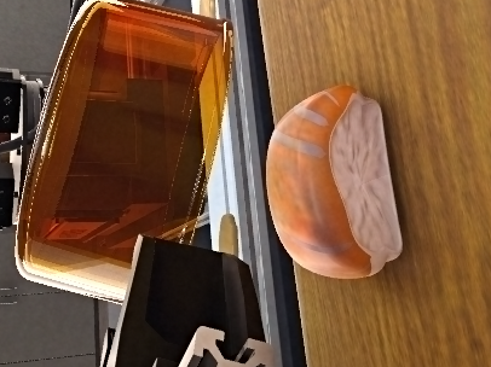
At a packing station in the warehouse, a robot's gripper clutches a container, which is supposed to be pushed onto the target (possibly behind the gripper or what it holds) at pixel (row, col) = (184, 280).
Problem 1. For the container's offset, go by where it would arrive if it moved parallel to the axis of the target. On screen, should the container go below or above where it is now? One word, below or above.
below
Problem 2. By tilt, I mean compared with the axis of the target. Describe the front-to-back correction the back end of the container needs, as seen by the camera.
Leaning toward the camera
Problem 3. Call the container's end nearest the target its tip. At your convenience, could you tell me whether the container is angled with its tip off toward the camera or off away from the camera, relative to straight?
Toward
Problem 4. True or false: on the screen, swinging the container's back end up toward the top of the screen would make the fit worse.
True
